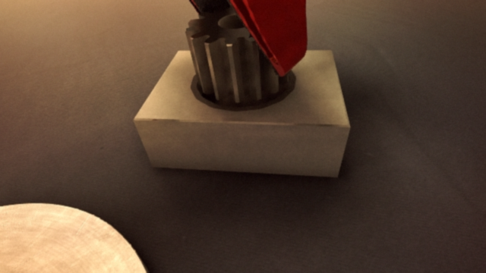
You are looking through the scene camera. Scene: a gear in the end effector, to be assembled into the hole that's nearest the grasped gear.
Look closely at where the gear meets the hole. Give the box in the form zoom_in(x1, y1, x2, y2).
zoom_in(140, 0, 330, 190)
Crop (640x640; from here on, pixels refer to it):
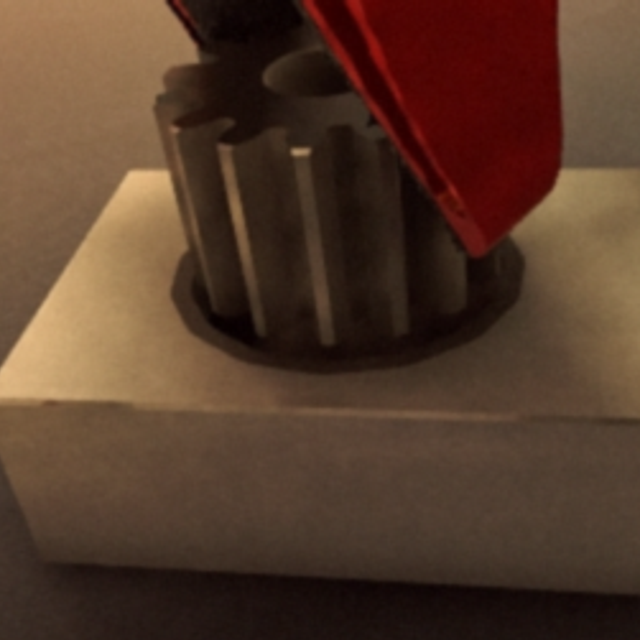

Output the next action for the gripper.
Swing the gear's rear end 2.6° right, pivoting on its bottom. Shift the gear 2.0 mm away from the camera. Then slide it straight in.
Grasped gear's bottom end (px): (349, 253)
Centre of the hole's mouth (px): (346, 267)
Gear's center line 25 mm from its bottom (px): (328, 71)
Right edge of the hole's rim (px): (503, 256)
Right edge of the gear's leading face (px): (504, 236)
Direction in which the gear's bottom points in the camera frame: [0.10, 0.72, 0.69]
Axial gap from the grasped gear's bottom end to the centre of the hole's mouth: 3.4 mm
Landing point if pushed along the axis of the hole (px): (351, 274)
